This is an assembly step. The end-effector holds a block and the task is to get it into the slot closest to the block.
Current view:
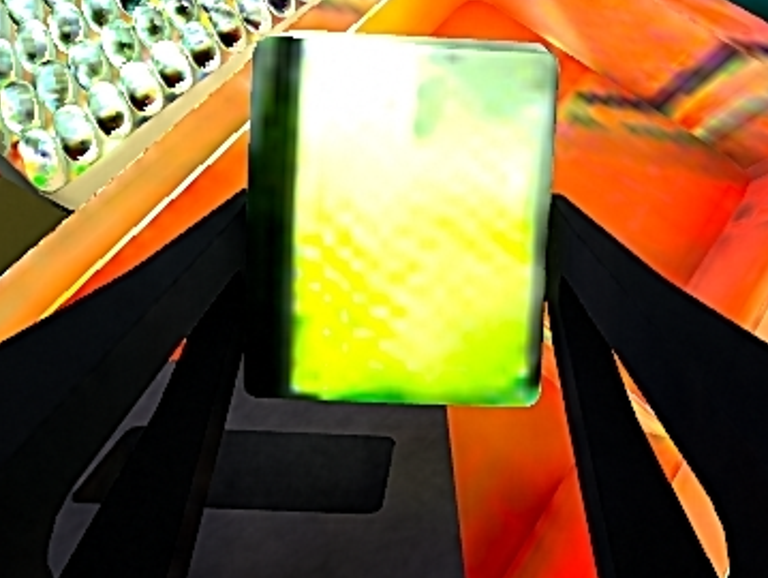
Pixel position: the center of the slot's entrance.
(246, 466)

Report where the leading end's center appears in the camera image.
(398, 374)

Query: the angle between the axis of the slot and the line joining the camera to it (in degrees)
50

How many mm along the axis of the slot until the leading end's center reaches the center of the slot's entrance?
20.1 mm

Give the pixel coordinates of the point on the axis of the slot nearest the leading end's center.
(252, 364)

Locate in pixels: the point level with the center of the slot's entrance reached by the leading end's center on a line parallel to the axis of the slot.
(391, 476)

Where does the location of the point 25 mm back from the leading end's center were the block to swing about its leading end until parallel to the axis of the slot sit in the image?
(407, 246)

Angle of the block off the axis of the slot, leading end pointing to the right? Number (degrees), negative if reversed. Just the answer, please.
1

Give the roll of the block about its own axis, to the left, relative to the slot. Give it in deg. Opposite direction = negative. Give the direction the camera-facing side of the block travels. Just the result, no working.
0

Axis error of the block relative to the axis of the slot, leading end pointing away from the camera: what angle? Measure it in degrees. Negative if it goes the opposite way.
1

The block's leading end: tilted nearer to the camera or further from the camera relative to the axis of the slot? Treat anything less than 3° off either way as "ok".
ok

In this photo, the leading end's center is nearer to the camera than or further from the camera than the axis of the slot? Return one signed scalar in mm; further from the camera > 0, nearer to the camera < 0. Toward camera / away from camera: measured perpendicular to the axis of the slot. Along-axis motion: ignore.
-3.5

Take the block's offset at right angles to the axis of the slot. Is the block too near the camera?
Yes
